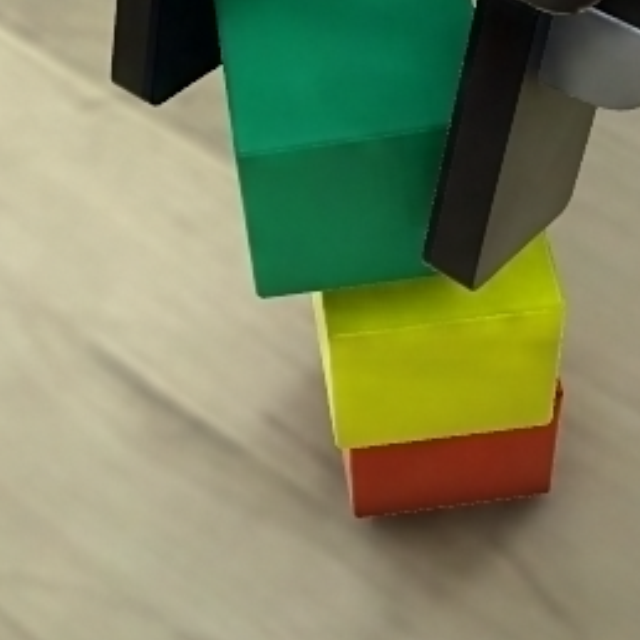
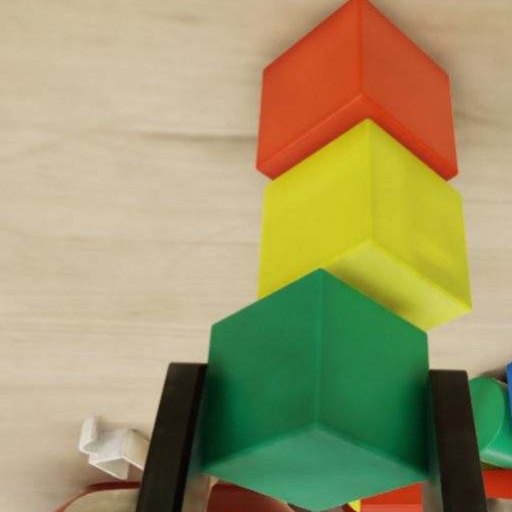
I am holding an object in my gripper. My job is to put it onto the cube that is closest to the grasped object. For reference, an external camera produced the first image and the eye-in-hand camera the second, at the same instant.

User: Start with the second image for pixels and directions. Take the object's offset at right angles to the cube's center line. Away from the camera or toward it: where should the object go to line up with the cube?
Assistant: Toward it
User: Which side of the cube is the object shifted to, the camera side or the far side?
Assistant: The far side, 2.2 mm.
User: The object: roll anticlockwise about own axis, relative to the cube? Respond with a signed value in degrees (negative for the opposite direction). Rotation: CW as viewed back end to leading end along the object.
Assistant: 0
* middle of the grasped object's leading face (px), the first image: (358,188)
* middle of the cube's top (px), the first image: (425,221)
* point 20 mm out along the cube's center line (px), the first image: (426,121)
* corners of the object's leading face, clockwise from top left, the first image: (232,114), (453,82), (497,270), (256,302)
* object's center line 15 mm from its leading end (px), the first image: (353,114)
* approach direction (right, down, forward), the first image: [0.15, 0.60, 0.79]
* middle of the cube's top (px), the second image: (365,308)
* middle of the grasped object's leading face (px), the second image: (319,327)
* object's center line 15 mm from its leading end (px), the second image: (317,399)
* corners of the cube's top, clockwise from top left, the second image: (253,304), (370,240), (475,312), (361,362)
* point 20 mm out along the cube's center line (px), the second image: (366,404)
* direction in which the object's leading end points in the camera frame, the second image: [0.01, -0.86, 0.52]
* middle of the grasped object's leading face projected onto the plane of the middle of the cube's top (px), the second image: (320,314)
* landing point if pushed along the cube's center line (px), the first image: (359,202)
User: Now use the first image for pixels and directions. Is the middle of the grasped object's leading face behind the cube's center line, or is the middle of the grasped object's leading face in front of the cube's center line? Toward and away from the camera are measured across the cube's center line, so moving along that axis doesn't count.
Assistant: behind
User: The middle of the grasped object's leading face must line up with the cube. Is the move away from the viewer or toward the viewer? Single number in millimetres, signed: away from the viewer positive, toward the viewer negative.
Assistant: -3.0
